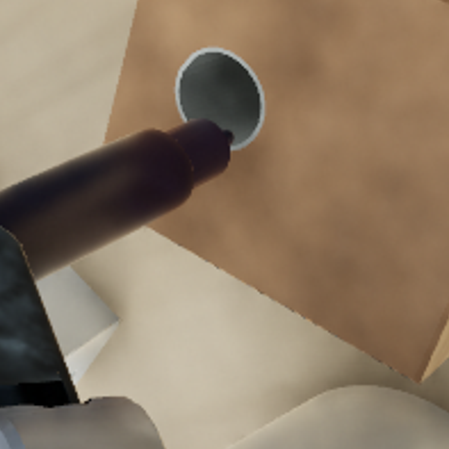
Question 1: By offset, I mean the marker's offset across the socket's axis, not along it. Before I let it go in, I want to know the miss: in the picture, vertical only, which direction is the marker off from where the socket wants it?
Down

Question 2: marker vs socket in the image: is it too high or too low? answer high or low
low

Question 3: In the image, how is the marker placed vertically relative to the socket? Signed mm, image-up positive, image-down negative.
-5.7 mm
